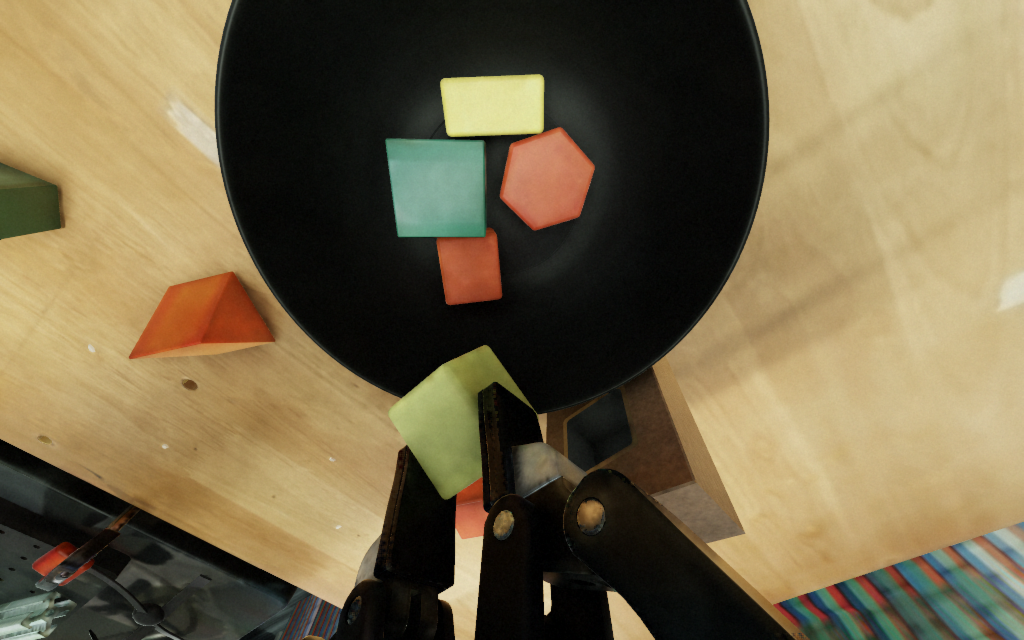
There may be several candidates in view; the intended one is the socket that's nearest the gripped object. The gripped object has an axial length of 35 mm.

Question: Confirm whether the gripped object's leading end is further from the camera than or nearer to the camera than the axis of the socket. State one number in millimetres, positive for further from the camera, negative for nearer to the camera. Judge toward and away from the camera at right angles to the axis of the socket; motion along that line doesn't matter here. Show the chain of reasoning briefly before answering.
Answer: Leading end at x=496, y=457, socket at x=595, y=430
Gap along the axis ≈ 35.3 mm
Pushed straight in, it lands at x=560, y=507
Its miss has a component of 16.3 px nearer to the camera
Scale that way ≈ 1.86 px/mm
Offset = 16.3 / 1.86 = 8.8 mm
Answer: -8.8
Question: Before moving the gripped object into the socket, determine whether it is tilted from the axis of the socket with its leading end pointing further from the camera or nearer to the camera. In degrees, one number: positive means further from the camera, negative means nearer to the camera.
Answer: -25
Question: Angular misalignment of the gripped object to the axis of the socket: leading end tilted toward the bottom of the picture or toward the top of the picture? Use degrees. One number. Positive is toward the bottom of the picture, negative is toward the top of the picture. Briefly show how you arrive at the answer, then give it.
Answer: Leading end at x=496, y=457
30 mm back along its center line: x=446, y=386
If it were straight, that would be at x=431, y=407
The difference has a component of 21.5 px toward the top of the picture
At about 3.12 px/mm, that's 21.5 / 3.12 = 6.9 mm
Its tail end leans asin(6.9 / 30) = 13° that way, so its leading end points toward the bottom of the picture
Answer: 13
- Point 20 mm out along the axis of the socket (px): x=566, y=403
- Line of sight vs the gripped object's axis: 82 deg
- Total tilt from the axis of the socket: 29 deg
